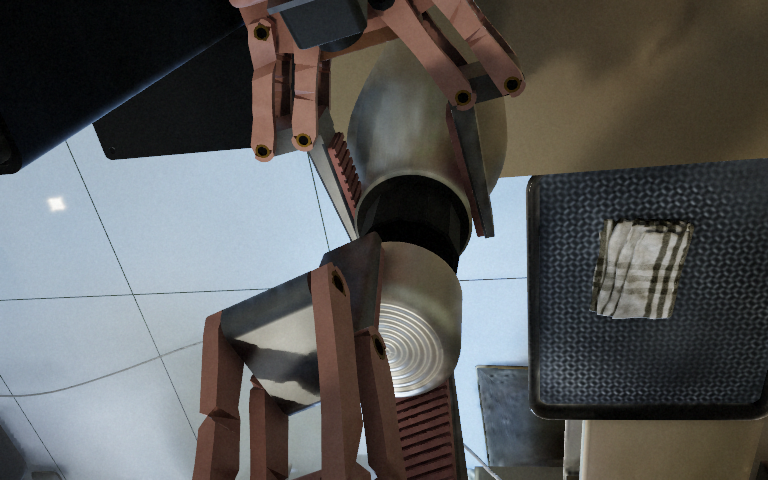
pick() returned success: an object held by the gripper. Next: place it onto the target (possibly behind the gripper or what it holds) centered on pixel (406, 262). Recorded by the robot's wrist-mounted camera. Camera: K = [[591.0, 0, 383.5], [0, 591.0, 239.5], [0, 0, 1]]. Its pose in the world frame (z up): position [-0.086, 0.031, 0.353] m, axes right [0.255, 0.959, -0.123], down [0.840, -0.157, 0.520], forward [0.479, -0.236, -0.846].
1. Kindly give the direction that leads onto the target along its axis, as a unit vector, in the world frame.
[0.00, 0.00, -1.00]
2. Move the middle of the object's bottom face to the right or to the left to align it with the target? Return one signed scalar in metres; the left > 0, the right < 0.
-0.0004
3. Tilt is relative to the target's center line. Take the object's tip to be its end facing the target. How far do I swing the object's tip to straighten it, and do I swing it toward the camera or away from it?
2°, away from the camera
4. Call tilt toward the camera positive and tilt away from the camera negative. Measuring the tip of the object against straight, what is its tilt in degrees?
+2°
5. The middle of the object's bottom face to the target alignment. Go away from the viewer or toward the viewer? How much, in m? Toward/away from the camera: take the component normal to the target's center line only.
0.0018 m toward
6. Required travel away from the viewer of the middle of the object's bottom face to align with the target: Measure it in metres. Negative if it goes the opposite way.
-0.0018
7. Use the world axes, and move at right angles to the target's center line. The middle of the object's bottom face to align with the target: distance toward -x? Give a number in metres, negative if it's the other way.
0.0015
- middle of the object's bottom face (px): [400, 293]
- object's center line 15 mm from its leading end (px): [392, 320]
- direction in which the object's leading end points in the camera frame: [0.19, -0.53, 0.82]
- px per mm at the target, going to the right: 2.6
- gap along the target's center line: 0.0176 m
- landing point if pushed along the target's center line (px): [404, 265]
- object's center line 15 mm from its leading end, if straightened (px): [395, 319]
